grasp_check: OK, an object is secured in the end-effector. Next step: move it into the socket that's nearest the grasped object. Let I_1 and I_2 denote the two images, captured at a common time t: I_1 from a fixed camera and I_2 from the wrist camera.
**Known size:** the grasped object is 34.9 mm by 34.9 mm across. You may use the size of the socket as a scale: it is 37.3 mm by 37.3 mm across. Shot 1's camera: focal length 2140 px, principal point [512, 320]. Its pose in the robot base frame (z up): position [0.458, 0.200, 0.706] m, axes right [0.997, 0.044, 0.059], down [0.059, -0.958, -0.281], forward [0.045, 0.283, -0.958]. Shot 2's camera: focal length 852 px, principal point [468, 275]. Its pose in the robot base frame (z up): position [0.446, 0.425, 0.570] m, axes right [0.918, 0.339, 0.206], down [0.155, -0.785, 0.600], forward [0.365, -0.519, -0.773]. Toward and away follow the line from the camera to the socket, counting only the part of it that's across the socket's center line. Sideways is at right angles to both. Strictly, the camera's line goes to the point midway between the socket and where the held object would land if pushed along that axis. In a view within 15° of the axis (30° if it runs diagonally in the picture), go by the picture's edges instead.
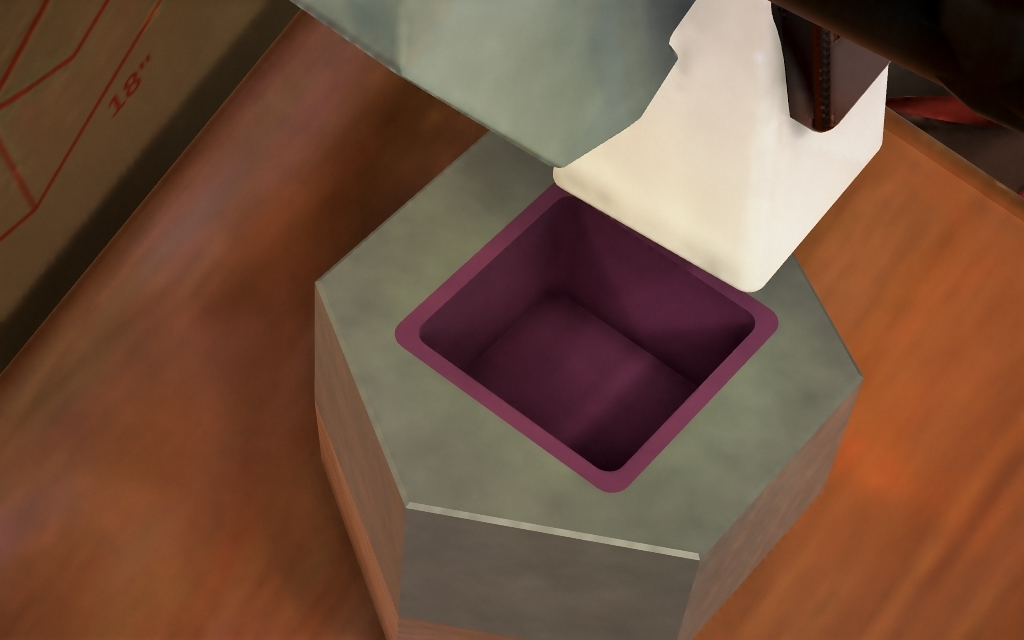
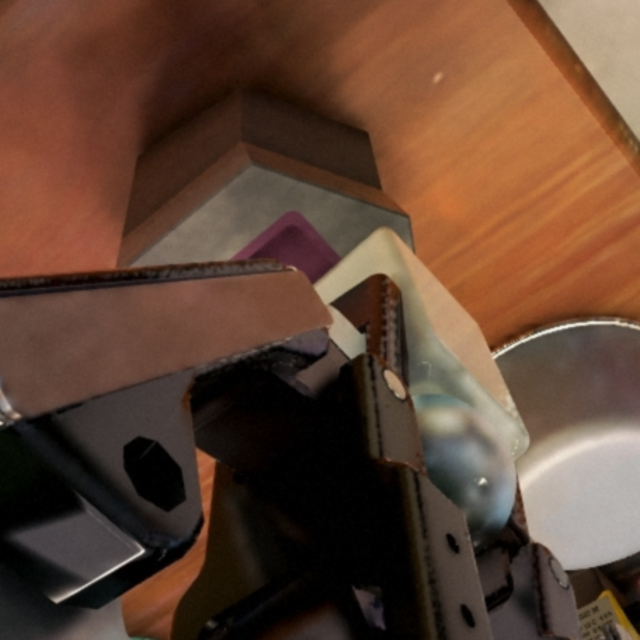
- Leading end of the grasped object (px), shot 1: [717, 163]
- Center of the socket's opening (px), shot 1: [588, 327]
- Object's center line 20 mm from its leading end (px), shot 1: [727, 68]
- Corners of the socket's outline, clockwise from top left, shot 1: [411, 334], [567, 190], [762, 320], [611, 478]
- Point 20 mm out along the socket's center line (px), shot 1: [603, 243]
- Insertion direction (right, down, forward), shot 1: [-0.07, 0.59, 0.80]
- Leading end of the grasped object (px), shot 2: [376, 325]
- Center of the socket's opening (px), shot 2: [284, 322]
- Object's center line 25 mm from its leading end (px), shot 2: [392, 369]
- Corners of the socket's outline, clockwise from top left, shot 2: [173, 320], [293, 220], [386, 324], [276, 417]
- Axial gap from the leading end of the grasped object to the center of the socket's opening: 26.0 mm
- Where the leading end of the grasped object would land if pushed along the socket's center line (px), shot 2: [354, 290]
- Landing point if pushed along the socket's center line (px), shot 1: [691, 275]
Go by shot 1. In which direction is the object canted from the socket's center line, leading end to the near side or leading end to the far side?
Far side
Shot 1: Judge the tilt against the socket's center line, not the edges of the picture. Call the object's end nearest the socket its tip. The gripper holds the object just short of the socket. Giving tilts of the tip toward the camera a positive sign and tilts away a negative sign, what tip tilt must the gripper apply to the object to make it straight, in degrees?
+2°
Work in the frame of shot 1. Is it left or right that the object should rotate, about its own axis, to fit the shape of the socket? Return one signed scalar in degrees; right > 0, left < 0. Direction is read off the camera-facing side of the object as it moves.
-2
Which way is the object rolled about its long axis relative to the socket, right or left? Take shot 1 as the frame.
Right
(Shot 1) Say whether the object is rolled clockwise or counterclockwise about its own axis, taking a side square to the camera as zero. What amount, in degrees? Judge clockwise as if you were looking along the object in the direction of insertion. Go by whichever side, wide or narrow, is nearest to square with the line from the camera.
29° clockwise
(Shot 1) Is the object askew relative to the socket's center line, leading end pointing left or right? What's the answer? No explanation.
Right
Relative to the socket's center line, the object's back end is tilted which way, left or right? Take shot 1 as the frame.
Left
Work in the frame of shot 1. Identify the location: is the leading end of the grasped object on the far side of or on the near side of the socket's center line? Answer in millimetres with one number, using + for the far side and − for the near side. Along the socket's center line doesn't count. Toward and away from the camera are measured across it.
13.6
